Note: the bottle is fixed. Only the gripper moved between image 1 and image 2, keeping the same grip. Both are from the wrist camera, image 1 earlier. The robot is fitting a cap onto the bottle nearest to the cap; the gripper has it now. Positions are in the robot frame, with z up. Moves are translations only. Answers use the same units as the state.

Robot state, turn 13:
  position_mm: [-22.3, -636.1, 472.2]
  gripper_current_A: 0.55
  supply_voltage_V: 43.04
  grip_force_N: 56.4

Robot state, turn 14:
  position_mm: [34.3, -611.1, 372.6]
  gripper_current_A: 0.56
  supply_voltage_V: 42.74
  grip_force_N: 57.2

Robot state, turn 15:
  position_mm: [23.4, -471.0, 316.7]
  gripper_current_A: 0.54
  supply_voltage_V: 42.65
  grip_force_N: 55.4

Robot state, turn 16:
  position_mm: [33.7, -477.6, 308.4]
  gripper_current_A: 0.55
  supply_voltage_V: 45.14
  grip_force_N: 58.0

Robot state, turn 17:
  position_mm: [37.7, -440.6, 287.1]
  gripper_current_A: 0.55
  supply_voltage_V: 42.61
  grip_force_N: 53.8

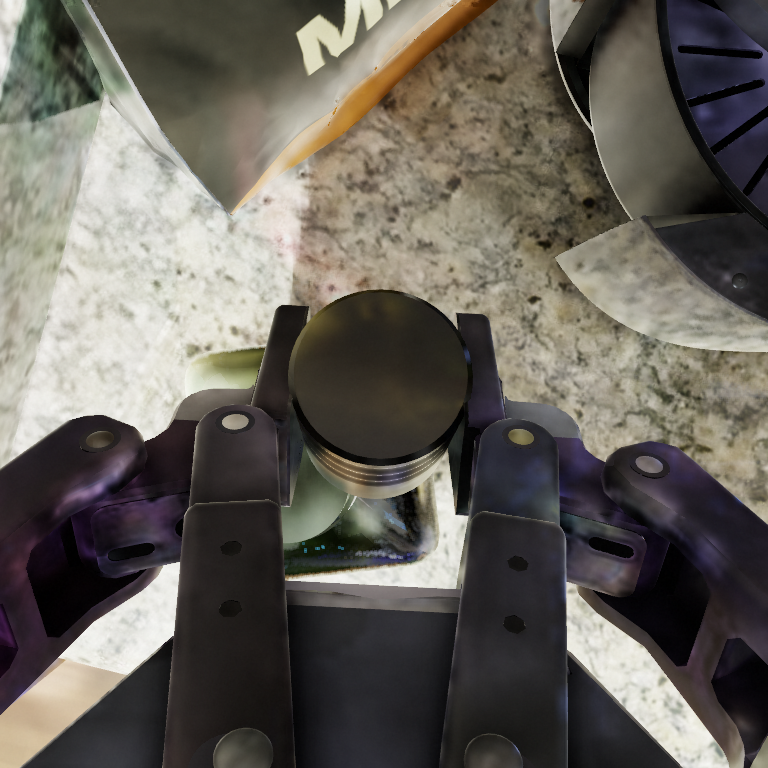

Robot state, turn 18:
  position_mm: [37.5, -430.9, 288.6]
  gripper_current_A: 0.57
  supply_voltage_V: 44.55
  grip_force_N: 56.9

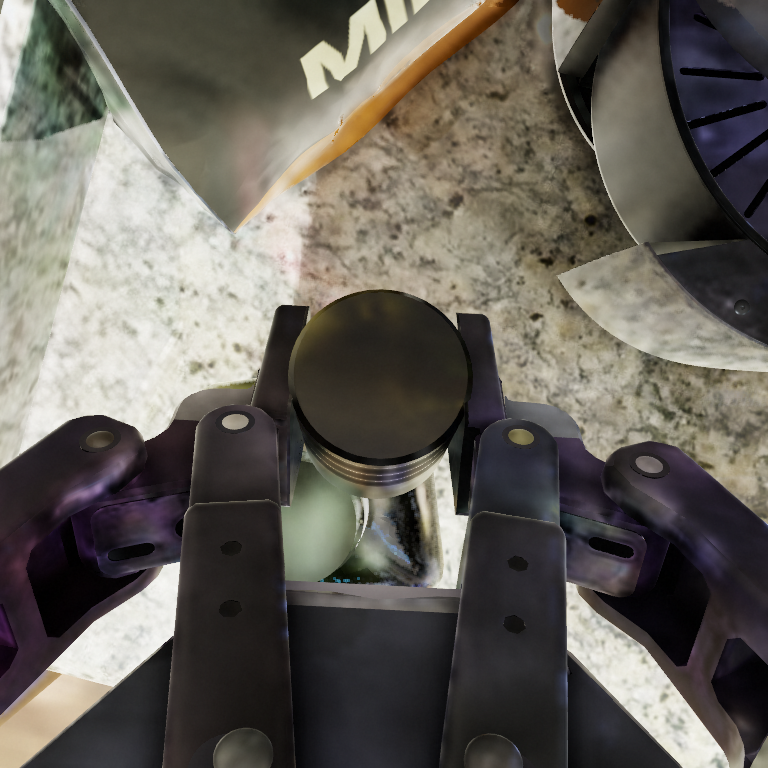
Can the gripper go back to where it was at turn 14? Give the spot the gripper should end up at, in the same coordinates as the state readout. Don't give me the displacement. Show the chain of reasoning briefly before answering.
Now at [37.5, -430.9, 288.6]
Move by [-3.2, -180.2, 84.0]
x: 37.5 - 3.2 = 34.3
y: -430.9 - 180.2 = -611.1
z: 288.6 + 84.0 = 372.6
Answer: [34.3, -611.1, 372.6]

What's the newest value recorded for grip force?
56.9 N

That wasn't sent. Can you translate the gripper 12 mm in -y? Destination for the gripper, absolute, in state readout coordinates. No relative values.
[37.5, -442.9, 288.6]
